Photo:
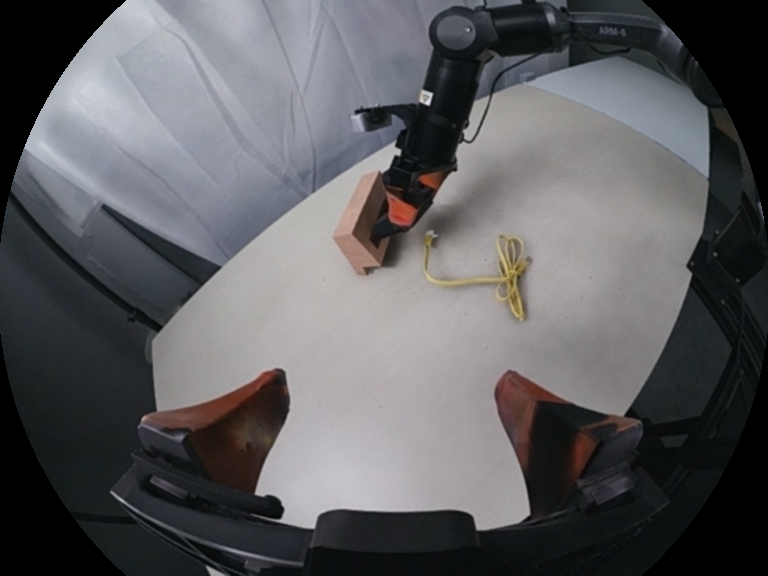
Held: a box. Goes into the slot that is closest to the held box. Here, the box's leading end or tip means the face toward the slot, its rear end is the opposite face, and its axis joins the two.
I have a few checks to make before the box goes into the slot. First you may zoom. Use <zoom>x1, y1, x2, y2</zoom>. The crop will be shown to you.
<zoom>330, 180, 430, 280</zoom>
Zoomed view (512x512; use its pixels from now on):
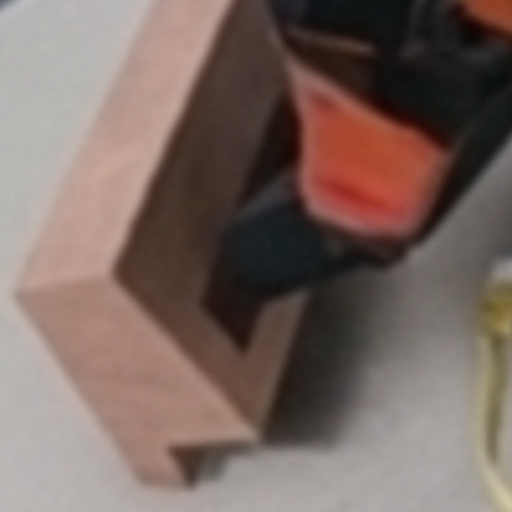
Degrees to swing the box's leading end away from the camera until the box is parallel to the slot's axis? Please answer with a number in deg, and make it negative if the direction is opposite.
-5
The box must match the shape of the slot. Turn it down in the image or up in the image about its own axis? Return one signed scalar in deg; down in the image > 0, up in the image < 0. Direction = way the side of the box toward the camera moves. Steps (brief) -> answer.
Across its leading end, its midline runs from (288, 165) to (330, 234)
Matched to the slot, that would run from (282, 174) to (335, 224)
So it's rolled about 22° up in the image
Answer: 22
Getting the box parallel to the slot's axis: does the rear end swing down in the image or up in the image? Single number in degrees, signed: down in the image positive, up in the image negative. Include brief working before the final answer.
Leading end at (309, 199)
10 mm back along its center line: (336, 188)
If it were straight, that would be at (340, 194)
The difference has a component of 6.5 px up in the image
At about 3.63 px/mm, that's 6.5 / 3.63 = 1.8 mm
Its rear end leans asin(1.8 / 10) = 10° that way, so its leading end points down in the image
Answer: 10
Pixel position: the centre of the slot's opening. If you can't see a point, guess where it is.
(264, 216)
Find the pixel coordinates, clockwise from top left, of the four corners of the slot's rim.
(281, 88), (320, 142), (245, 356), (199, 303)
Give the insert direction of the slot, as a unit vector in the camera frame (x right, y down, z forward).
[-0.83, 0.02, 0.56]
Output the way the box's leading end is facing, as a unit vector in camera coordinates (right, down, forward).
[-0.73, 0.16, 0.67]
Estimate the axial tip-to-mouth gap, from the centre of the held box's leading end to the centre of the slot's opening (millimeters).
15.9 mm
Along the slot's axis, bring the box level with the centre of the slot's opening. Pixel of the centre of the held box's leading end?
(262, 209)
